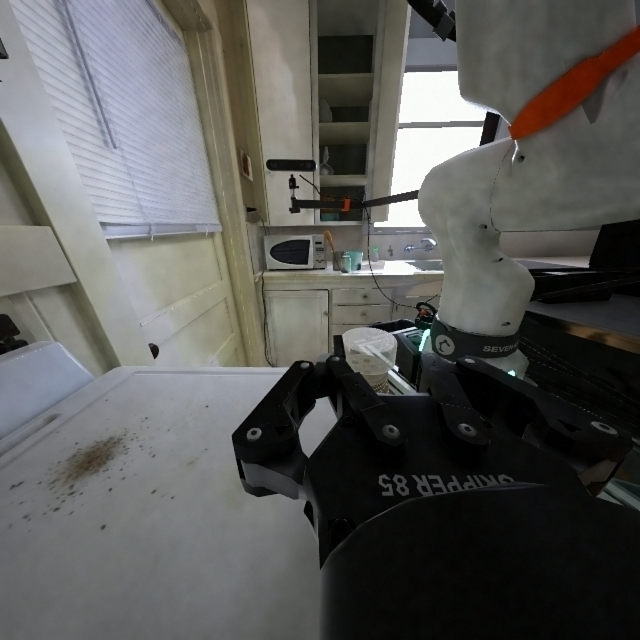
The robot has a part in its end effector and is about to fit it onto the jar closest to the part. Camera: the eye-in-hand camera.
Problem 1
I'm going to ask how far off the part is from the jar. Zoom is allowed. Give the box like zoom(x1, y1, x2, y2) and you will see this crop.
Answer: zoom(320, 310, 420, 410)
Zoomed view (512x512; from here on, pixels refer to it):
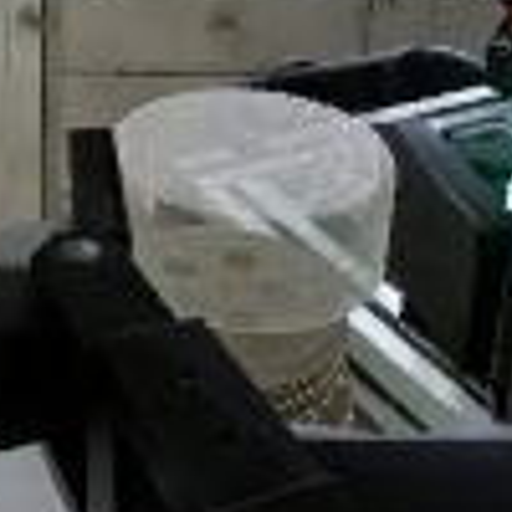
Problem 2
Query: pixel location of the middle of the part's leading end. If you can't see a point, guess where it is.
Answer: (241, 245)
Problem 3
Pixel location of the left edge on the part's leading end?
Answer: (106, 232)
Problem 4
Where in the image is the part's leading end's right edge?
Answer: (384, 260)
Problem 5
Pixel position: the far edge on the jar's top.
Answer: (229, 223)
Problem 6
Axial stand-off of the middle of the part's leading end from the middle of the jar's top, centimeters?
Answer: 0.86 cm
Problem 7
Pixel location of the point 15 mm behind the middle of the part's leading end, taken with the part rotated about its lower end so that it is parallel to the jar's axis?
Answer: (246, 164)
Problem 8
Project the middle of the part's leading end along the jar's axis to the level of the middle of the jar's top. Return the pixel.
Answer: (238, 289)
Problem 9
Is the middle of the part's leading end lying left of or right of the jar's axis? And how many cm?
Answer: Right, 0.23 cm
